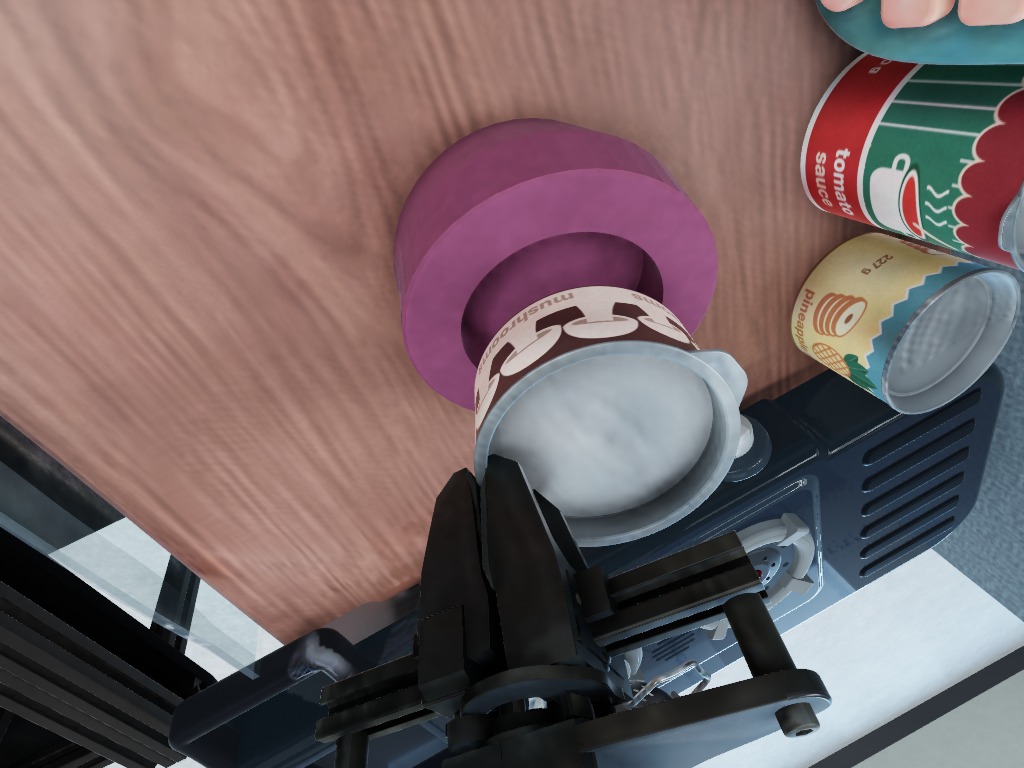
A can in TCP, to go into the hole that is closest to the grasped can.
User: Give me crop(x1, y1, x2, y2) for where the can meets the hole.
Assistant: crop(390, 140, 810, 560)
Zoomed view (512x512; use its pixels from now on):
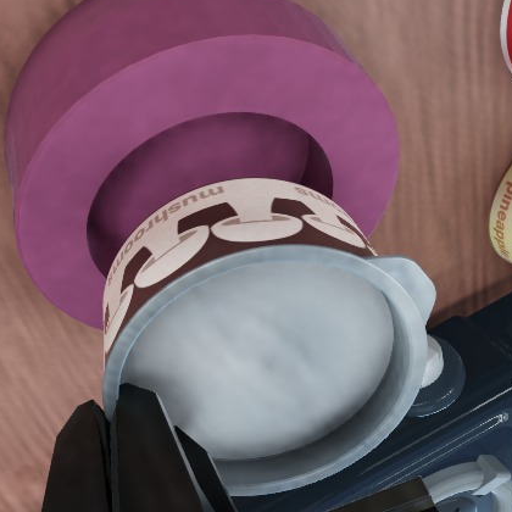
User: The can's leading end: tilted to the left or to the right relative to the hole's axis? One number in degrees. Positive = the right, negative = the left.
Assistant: +0.6
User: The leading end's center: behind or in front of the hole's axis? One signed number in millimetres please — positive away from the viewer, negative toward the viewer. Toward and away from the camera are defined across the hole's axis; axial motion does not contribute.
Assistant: +1.4
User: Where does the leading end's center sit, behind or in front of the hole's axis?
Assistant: Behind
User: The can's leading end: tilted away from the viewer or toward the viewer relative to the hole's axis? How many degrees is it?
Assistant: 16.5° away
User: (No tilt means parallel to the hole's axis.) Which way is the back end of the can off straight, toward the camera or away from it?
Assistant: Toward the camera, by 16.5°.
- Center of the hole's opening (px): x=211, y=221
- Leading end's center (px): x=237, y=300
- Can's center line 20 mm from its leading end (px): x=254, y=351
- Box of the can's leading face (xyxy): [103, 175, 369, 399]
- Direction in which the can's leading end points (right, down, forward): [-0.08, -0.56, 0.83]
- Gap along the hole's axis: 27.0 mm
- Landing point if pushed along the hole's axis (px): x=209, y=226
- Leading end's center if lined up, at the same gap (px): x=239, y=296
